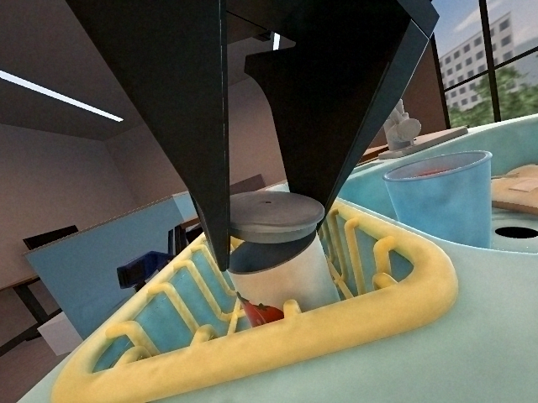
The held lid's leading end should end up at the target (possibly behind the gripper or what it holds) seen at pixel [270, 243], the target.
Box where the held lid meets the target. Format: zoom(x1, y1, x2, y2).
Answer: zoom(180, 120, 370, 310)
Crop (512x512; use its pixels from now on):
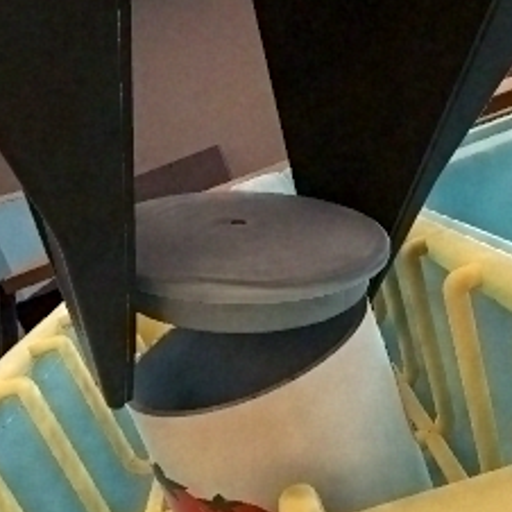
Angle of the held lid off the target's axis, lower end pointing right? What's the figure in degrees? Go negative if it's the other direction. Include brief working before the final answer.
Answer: Lower end at x=238, y=266
10 mm back along its center line: x=238, y=207
If it were straight, that would be at x=216, y=209
The difference has a component of 21.5 px right
At about 6.31 px/mm, that's 21.5 / 6.31 = 3.4 mm
Its tail end leans asin(3.4 / 10) = 20° that way, so its lower end points left
So: -20
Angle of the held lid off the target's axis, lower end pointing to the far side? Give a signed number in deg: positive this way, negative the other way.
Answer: +10
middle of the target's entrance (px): x=243, y=333
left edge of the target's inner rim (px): x=129, y=380
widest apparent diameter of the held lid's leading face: 260 px
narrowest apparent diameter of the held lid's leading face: 107 px
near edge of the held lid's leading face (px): x=258, y=334
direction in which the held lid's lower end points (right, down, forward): [-0.01, 0.95, 0.30]
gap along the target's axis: 12.4 mm
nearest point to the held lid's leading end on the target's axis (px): x=217, y=269
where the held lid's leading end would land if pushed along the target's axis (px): x=264, y=333
